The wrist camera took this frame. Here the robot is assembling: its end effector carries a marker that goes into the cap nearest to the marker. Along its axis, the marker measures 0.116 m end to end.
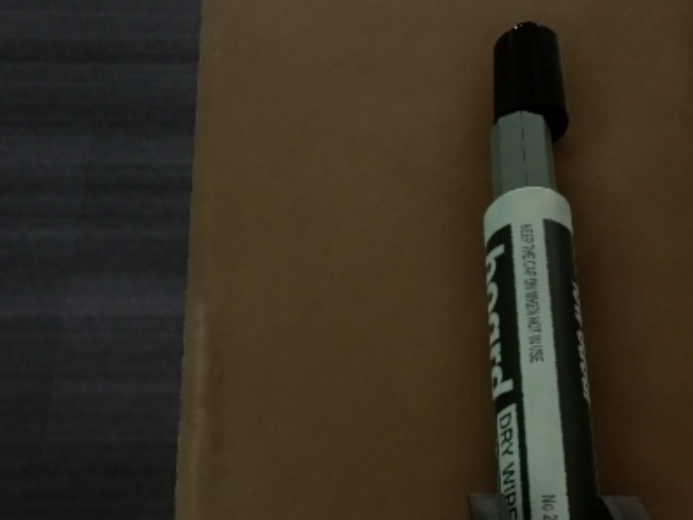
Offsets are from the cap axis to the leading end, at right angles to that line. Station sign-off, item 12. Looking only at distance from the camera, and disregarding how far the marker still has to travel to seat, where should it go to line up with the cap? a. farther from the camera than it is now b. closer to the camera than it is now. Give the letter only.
a
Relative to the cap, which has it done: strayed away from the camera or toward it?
toward
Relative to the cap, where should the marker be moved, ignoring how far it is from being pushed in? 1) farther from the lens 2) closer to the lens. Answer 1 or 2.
1
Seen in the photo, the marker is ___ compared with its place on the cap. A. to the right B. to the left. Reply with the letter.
B
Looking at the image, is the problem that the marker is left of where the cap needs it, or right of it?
It's left of it.
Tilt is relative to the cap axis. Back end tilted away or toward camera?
toward
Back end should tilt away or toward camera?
away
